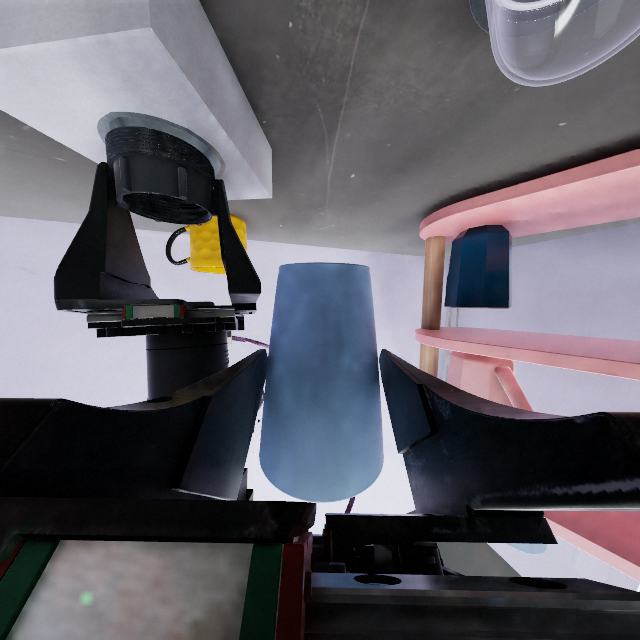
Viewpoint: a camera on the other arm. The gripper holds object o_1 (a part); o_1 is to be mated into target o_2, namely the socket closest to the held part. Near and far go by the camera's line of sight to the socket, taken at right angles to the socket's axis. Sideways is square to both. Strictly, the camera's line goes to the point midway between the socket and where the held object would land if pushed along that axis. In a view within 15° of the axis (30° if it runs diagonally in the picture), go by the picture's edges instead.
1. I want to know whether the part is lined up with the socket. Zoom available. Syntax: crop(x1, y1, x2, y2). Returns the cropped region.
crop(10, 30, 230, 250)
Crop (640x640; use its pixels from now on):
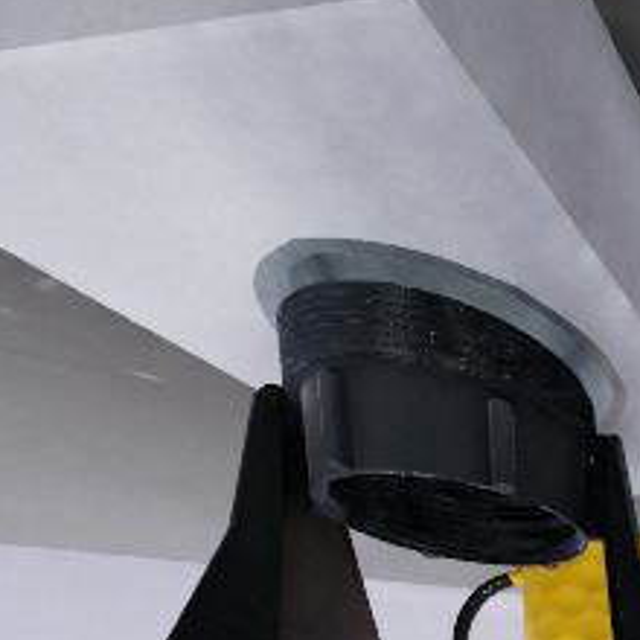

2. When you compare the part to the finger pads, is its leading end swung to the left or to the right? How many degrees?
0°

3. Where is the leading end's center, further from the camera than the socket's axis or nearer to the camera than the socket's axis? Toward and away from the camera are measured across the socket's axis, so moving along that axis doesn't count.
further

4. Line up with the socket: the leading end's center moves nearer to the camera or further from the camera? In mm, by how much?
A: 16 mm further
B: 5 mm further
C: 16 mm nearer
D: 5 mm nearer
D

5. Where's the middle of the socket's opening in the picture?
[463, 364]

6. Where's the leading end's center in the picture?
[451, 375]

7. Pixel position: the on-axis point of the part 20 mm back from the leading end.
[457, 469]

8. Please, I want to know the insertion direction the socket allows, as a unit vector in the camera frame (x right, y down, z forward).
[0.01, -1.00, -0.09]

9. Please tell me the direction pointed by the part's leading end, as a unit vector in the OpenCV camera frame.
[-0.01, -1.00, -0.08]

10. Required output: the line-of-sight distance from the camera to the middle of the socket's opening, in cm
19.8 cm

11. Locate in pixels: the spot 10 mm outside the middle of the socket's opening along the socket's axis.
[466, 412]

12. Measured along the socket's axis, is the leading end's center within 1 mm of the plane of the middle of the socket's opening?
yes

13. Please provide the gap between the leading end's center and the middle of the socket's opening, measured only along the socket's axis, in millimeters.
1 mm

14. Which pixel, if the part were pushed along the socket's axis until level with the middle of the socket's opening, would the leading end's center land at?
[451, 372]
